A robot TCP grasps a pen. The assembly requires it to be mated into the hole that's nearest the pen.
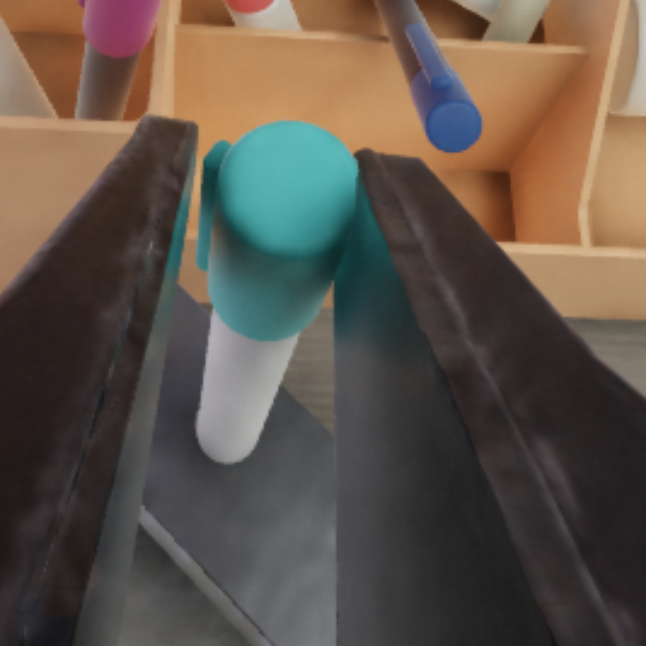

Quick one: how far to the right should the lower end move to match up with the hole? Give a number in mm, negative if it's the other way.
+0.3

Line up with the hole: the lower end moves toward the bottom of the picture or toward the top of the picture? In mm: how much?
Up, 1.7 mm

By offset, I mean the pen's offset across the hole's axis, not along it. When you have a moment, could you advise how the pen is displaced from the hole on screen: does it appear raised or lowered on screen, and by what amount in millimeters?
Lowered, 1.7 mm

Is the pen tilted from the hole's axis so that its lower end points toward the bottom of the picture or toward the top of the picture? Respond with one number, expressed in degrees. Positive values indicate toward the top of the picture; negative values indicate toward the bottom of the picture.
-1
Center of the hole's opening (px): (229, 422)
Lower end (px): (227, 431)
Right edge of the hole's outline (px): (263, 422)
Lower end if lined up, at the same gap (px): (229, 420)
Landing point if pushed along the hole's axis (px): (227, 432)
